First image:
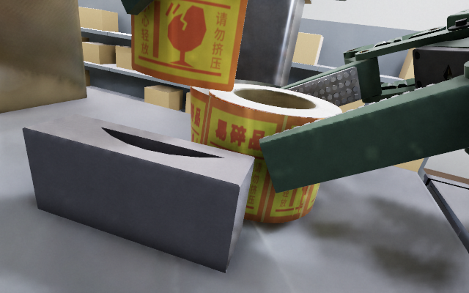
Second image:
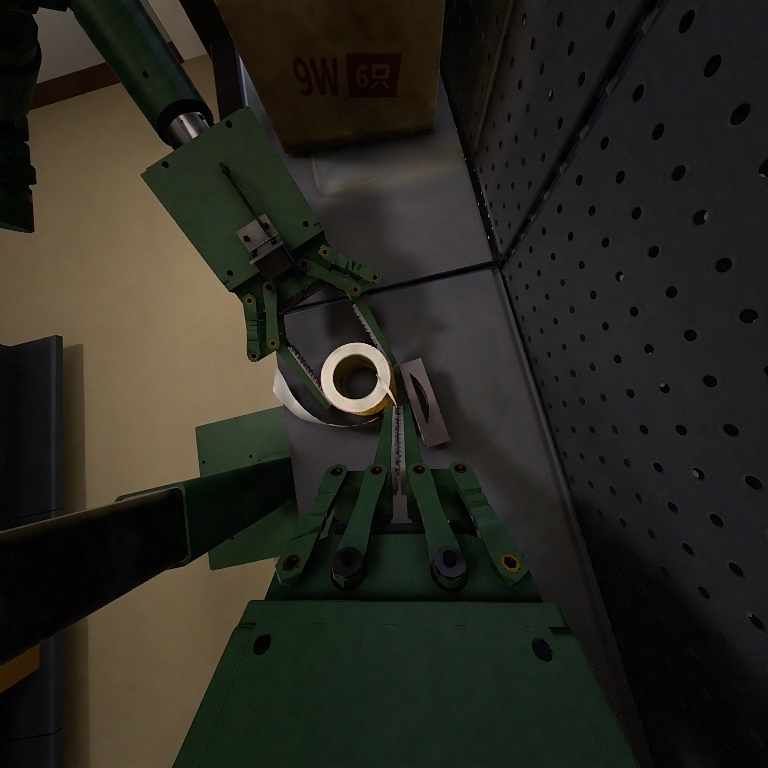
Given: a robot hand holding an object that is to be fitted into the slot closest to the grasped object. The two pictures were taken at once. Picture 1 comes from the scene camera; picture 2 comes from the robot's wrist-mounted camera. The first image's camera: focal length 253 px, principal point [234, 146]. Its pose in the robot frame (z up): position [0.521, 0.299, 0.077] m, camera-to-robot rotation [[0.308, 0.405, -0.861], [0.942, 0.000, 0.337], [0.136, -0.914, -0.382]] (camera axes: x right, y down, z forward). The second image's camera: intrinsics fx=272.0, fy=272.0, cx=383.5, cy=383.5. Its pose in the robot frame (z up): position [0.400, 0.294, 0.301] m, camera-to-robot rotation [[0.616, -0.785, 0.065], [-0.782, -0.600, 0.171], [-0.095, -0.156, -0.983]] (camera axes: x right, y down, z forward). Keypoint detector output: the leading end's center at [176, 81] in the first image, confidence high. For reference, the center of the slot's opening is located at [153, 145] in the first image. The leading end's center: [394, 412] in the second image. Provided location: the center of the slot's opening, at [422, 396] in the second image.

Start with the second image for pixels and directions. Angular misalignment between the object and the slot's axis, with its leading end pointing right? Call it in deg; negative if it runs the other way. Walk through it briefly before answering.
Leading end at [394, 412]
50 mm back along its center line: [391, 405]
If it were straight, that would be at [389, 408]
The difference has a component of 1.2 px right
At about 1.4 px/mm, that's 1.2 / 1.4 = 0.9 mm
Its top leans asin(0.9 / 50) = 1° that way, so its leading end points left
Answer: -1

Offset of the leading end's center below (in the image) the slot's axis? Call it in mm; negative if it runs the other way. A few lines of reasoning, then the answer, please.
Leading end at [394, 412], slot at [422, 396]
Gap along the axis ≈ 19.4 mm
Pushed straight in, it lands at [395, 413]
Its miss has a component of 16.4 px down in the image
Scale that way ≈ 1.04 px/mm
Offset = 16.4 / 1.04 = 15.8 mm
Answer: 15.8

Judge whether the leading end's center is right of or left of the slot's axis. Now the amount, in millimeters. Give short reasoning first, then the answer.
Leading end at [394, 412], slot at [422, 396]
Gap along the axis ≈ 19.4 mm
Pushed straight in, it lands at [395, 413]
Its miss has a component of 27.2 px left
Scale that way ≈ 1.04 px/mm
Offset = 27.2 / 1.04 = 26.2 mm
Answer: 26.2 mm left

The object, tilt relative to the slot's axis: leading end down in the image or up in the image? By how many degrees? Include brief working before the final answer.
Leading end at [394, 412]
50 mm back along its center line: [391, 405]
If it were straight, that would be at [389, 408]
The difference has a component of 3.0 px up in the image
At about 1.4 px/mm, that's 3.0 / 1.4 = 2.1 mm
Its top leans asin(2.1 / 50) = 2° that way, so its leading end points down in the image
Answer: 2 deg down

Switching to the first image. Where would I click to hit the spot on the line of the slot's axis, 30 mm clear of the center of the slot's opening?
[154, 61]

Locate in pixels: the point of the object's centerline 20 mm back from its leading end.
[179, 33]

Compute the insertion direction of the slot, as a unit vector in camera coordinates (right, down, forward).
[-0.14, 0.91, 0.38]

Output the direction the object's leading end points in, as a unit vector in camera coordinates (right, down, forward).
[-0.16, 0.89, 0.42]

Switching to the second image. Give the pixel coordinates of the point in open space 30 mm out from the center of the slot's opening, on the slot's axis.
[423, 392]

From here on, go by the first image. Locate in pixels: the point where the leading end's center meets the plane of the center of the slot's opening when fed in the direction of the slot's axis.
[174, 121]
